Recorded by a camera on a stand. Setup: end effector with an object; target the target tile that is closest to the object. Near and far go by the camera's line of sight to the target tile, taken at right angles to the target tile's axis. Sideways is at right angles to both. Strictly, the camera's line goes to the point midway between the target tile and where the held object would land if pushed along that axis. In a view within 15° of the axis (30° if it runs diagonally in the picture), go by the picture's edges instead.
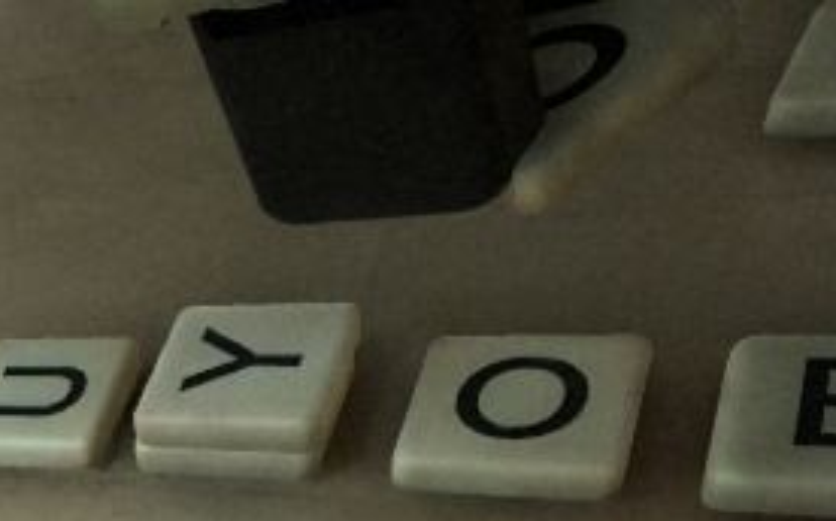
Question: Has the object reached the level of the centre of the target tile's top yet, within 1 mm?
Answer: no
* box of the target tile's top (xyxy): [388, 329, 658, 471]
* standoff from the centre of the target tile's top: 2.52 cm
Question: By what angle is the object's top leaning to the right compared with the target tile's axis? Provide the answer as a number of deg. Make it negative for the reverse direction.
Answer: -16
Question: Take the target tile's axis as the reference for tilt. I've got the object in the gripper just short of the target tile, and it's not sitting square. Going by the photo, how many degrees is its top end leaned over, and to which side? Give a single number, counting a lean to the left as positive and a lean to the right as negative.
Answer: 16°
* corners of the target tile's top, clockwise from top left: (430, 331), (658, 329), (626, 471), (388, 460)
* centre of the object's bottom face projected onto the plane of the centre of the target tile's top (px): (514, 351)
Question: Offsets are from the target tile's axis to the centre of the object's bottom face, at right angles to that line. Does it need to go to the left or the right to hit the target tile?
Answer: right
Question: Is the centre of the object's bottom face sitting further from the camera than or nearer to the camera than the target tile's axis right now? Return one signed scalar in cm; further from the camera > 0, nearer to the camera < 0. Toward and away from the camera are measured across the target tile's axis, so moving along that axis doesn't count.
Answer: 0.65
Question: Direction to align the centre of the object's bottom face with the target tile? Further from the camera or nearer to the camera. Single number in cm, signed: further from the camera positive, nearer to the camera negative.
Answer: -0.65
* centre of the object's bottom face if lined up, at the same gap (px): (554, 163)
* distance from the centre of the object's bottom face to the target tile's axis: 0.66 cm
